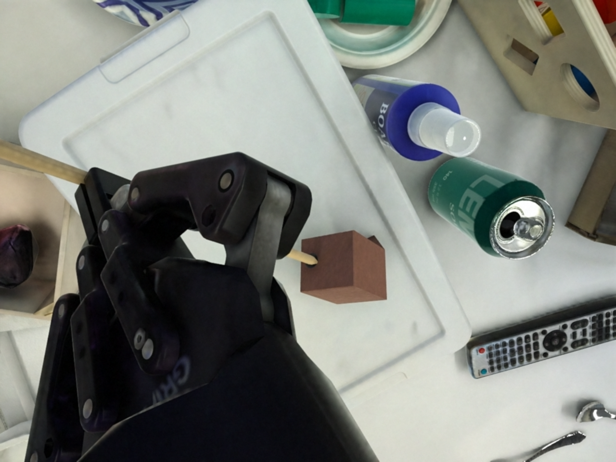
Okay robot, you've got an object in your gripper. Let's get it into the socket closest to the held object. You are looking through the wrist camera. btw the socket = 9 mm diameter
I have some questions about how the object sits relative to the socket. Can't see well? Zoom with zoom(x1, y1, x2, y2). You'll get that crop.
zoom(280, 220, 380, 320)
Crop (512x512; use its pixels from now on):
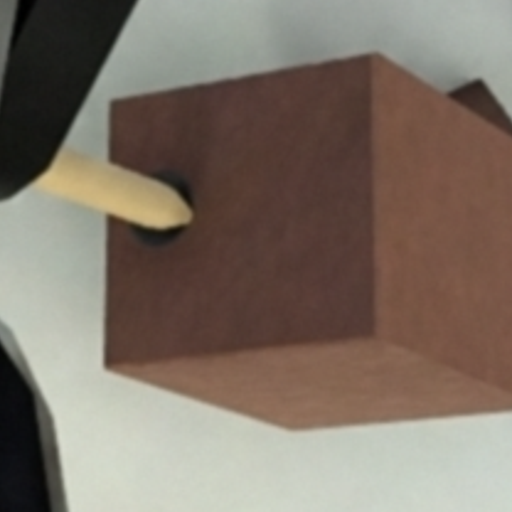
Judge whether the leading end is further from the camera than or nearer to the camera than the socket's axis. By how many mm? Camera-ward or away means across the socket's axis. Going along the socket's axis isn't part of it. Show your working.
Leading end at (186, 216), socket at (160, 208)
Gap along the axis ≈ 1.4 mm
Pushed straight in, it lands at (191, 218)
Its miss has a component of 32.9 px nearer to the camera
Scale that way ≈ 6.55 px/mm
Offset = 32.9 / 6.55 = 5.0 mm
Answer: 5.0 mm nearer
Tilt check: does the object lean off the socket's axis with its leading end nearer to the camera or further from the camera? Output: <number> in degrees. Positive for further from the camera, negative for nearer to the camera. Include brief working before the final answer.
Leading end at (186, 216)
10 mm back along its center line: (132, 196)
If it were straight, that would be at (143, 196)
The difference has a component of 10.8 px further from the camera
At about 6.7 px/mm, that's 10.8 / 6.7 = 1.6 mm
Its tail end leans asin(1.6 / 10) = 9° that way, so its leading end points nearer to the camera
Answer: -9
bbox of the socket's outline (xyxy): [130, 173, 191, 243]
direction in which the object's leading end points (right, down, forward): [0.67, 0.28, 0.69]
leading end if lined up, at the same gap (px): (154, 205)
